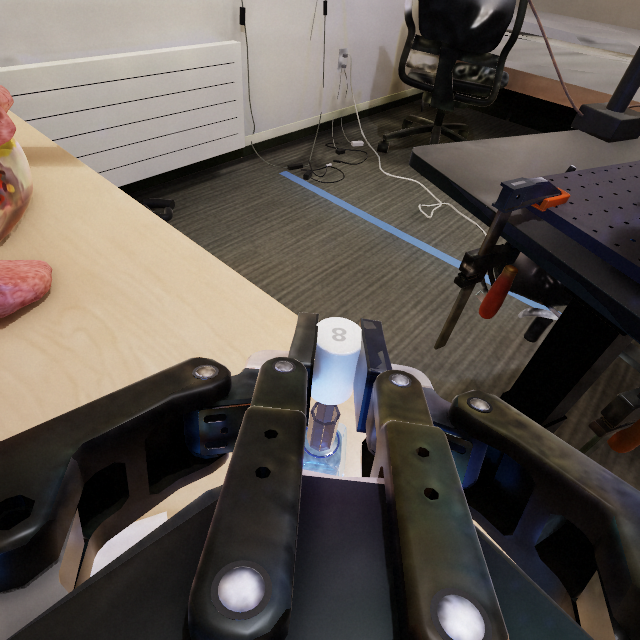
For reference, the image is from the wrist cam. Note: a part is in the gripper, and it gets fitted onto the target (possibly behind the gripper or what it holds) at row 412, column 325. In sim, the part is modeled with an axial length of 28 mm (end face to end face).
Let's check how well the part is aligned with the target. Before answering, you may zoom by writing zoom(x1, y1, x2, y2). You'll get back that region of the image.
zoom(220, 310, 410, 500)
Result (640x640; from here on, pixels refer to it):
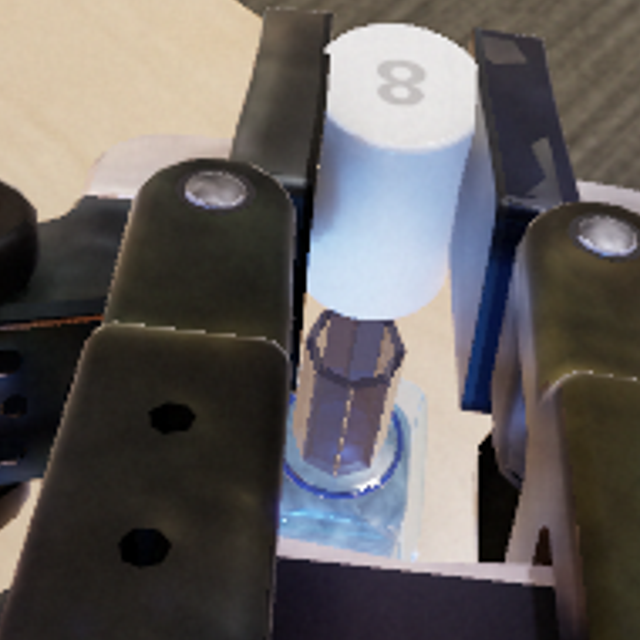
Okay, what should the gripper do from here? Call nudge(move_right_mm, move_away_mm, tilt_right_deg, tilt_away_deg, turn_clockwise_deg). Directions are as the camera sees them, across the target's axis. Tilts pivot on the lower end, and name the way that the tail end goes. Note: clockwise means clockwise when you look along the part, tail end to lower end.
nudge(0.4, 9.3, 0, -1, 0)
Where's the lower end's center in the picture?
[369, 252]
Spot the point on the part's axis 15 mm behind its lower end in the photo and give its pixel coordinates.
[385, 165]
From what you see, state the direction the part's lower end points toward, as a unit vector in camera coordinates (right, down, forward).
[-0.10, 0.71, 0.70]
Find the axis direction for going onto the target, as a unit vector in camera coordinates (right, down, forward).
[-0.09, 0.70, 0.70]
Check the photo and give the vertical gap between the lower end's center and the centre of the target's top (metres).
0.0334 m
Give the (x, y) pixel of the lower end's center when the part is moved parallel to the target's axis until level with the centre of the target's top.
[341, 406]
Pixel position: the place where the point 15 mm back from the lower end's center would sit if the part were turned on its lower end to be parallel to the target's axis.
[385, 166]
